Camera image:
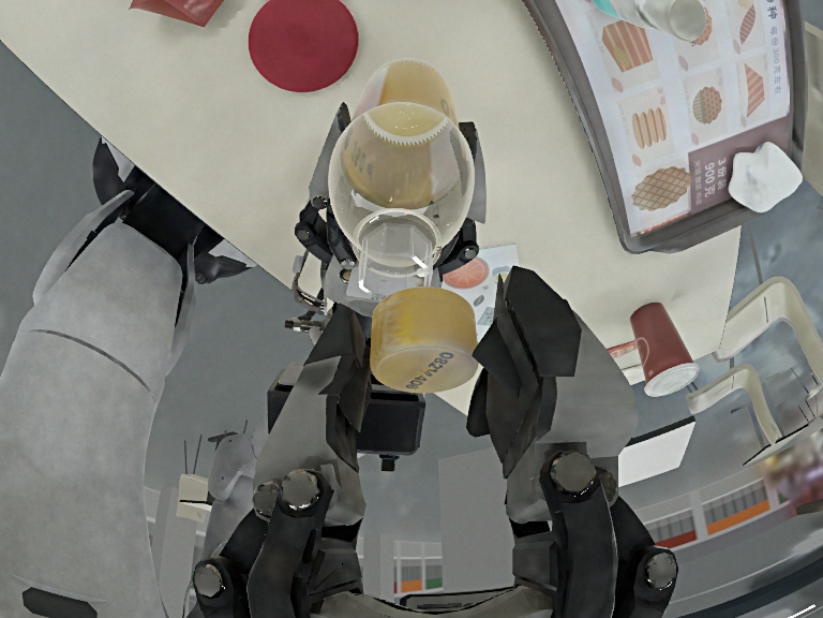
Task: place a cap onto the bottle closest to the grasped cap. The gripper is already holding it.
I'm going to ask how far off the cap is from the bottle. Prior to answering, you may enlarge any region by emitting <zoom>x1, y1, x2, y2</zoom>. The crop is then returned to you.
<zoom>290, 140, 530, 380</zoom>
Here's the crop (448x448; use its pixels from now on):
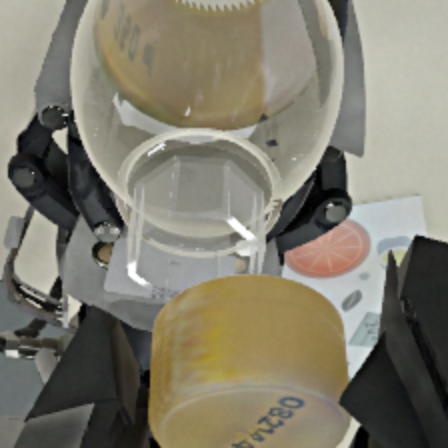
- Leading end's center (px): (248, 334)
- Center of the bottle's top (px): (194, 262)
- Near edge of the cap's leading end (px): (252, 272)
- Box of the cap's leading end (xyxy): [153, 272, 343, 385]
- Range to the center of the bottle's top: 11.4 cm
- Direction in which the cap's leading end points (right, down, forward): [0.00, -0.79, 0.61]
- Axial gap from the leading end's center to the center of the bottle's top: 14 mm
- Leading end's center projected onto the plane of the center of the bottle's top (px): (247, 267)
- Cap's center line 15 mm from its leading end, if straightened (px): (250, 420)
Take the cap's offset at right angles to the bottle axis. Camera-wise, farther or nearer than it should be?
Farther
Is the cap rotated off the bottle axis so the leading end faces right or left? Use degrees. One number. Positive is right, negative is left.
0
